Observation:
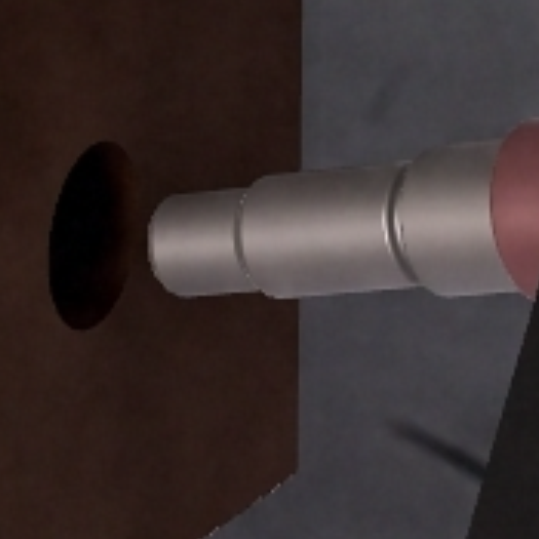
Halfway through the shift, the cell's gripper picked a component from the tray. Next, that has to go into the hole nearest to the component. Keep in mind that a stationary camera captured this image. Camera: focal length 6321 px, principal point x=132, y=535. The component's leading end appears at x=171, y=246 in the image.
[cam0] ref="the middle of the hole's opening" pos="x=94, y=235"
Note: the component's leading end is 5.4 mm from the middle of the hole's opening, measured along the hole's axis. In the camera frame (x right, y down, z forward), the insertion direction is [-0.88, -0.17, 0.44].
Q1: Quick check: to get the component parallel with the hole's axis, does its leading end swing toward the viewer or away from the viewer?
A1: toward

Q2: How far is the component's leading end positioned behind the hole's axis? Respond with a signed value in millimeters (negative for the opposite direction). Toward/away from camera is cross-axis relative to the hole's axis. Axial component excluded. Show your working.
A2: Leading end at x=171, y=246, hole at x=94, y=235
Gap along the axis ≈ 5.4 mm
Pushed straight in, it lands at x=109, y=235
Its miss has a component of 14.8 px away from the viewer
Scale that way ≈ 5.85 px/mm
Offset = 14.8 / 5.85 = 2.5 mm
=> 2.5

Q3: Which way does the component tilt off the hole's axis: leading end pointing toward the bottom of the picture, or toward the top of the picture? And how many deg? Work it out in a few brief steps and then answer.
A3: Leading end at x=171, y=246
20 mm back along its center line: x=389, y=226
If it were straight, that would be at x=407, y=286
The difference has a component of 56.1 px toward the top of the picture
At about 13.4 px/mm, that's 56.1 / 13.4 = 4.2 mm
Its rear end leans asin(4.2 / 20) = 12° that way, so its leading end points toward the bottom of the picture
=> down, 12°

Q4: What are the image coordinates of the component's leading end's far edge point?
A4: x=201, y=249

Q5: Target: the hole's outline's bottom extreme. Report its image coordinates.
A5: x=78, y=331

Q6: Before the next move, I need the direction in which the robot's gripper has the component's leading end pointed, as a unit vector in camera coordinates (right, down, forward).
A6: [-0.81, 0.05, 0.59]
